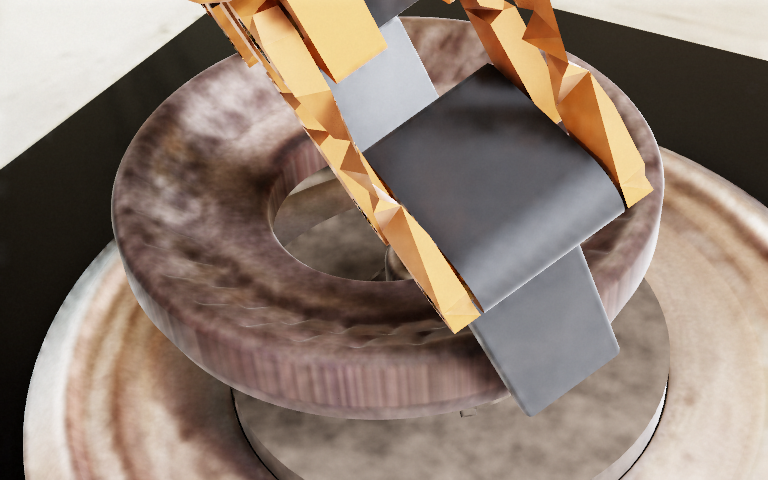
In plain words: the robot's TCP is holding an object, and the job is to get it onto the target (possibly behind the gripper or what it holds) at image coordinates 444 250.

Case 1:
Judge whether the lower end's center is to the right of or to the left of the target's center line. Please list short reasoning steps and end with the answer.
Lower end at x=389, y=223, target at x=444, y=250
Gap along the axis ≈ 8.8 mm
Pushed straight on, it lands at x=391, y=251
Its miss has a component of 52.9 px to the left
Scale that way ≈ 4.21 px/mm
Offset = 52.9 / 4.21 = 12.6 mm
Answer: left
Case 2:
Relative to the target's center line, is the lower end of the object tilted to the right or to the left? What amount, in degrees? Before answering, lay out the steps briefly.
Lower end at x=389, y=223
10 mm back along its center line: x=386, y=190
If it were straight, that would be at x=387, y=190
The difference has a component of 0.3 px to the left
At about 4.41 px/mm, that's 0.3 / 4.41 = 0.1 mm
Its top leans asin(0.1 / 10) = 1° that way, so its lower end points to the right
Answer: right, 1°
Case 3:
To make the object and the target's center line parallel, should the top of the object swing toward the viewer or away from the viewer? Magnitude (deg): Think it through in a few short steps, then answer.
If it were straight, the object would be seen about 49° from end-on
It's seen about 48° from end-on
Its top leans 49 - 48 = 1° toward the viewer, so its lower end points away from the viewer
Answer: away, 1°
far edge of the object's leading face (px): x=386, y=81
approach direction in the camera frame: [0.05, 0.74, 0.67]
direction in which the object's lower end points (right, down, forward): [0.06, 0.74, 0.67]
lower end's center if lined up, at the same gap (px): x=443, y=222
